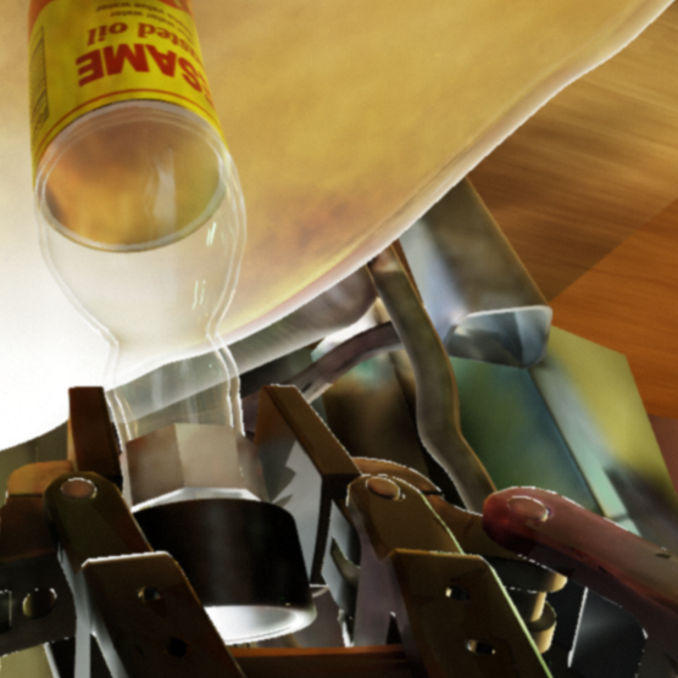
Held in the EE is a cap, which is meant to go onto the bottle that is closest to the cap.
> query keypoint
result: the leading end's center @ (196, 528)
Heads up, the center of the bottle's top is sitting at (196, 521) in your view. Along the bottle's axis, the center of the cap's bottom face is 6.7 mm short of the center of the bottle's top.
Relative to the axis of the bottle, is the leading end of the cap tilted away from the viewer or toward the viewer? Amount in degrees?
7° toward

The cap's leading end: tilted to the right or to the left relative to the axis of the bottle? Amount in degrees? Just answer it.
1° right

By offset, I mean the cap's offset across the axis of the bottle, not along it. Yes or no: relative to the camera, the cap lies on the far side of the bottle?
No

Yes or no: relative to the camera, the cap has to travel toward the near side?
No

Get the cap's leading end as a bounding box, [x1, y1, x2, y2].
[101, 495, 293, 556]

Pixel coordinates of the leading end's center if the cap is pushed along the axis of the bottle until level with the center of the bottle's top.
(191, 494)
